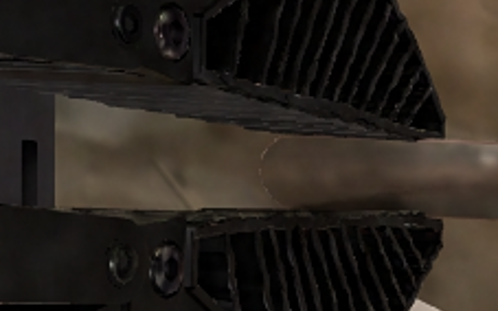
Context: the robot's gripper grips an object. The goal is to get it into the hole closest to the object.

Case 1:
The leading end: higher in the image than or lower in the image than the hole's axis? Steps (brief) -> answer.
Leading end at (262, 171), hole at (29, 182)
Gap along the axis ≈ 34.4 mm
Pushed straight in, it lands at (30, 165)
Its miss has a component of 17.4 px toward the top of the picture
Scale that way ≈ 7.07 px/mm
Offset = 17.4 / 7.07 = 2.5 mm
Answer: higher
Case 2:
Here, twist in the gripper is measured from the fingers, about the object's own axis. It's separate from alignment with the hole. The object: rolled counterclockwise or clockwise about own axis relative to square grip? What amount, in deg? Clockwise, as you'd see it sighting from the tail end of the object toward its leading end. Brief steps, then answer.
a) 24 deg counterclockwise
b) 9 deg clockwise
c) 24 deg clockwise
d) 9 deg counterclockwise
Across its leading end, its midline runs from (260, 144) to (264, 197)
Square in the fingers, that would run from (262, 144) to (261, 197)
So it's rolled about 9° counterclockwise
Answer: d
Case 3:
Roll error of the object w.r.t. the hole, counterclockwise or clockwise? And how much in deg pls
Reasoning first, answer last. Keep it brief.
Across its leading end, its midline runs from (260, 144) to (264, 197)
Matched to the hole, that would run from (263, 144) to (261, 197)
So it's rolled about 10° counterclockwise
Answer: counterclockwise, 10 deg
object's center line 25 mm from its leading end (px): (434, 178)
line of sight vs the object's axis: 60 deg
